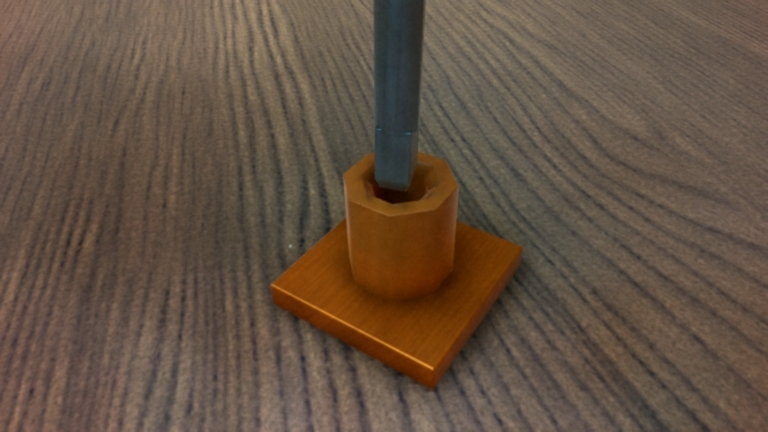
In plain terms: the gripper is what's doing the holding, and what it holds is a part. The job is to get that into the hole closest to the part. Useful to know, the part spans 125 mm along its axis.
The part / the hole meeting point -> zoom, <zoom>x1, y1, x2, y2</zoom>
<zoom>300, 50, 530, 280</zoom>
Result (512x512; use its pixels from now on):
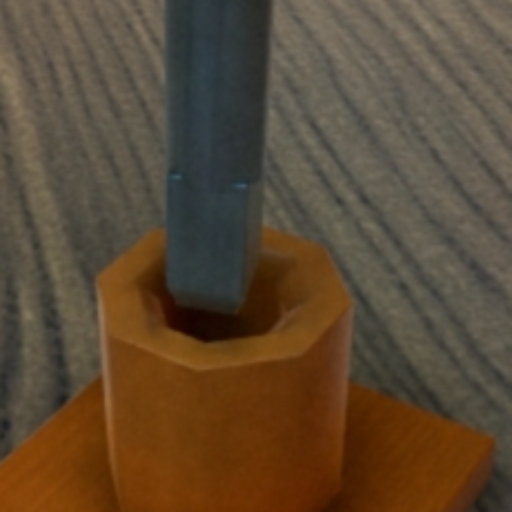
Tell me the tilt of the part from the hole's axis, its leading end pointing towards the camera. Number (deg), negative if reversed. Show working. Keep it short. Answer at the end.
If it were straight, the part would be seen about 54° from end-on
It's seen about 54° from end-on
Its back end leans 54 - 54 = 0°
Answer: 0
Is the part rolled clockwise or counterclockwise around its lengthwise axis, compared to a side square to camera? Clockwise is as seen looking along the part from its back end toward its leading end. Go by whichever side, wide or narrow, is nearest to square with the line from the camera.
clockwise
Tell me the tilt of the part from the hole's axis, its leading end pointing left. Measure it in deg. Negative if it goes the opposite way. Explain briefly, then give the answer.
Leading end at [213, 295]
30 mm back along its center line: [219, 20]
If it were straight, that would be at [212, 19]
The difference has a component of 7.3 px right
At about 11.36 px/mm, that's 7.3 / 11.36 = 0.6 mm
Its back end leans asin(0.6 / 30) = 1° that way, so its leading end points left
Answer: 1
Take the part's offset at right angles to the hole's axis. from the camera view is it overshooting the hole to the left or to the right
to the left
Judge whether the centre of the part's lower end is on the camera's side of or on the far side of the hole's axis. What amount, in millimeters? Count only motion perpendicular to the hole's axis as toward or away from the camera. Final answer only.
camera's side, 5.6 mm
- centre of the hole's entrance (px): [222, 287]
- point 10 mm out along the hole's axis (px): [222, 208]
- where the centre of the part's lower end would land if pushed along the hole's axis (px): [213, 319]
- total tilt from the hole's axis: 1 degree
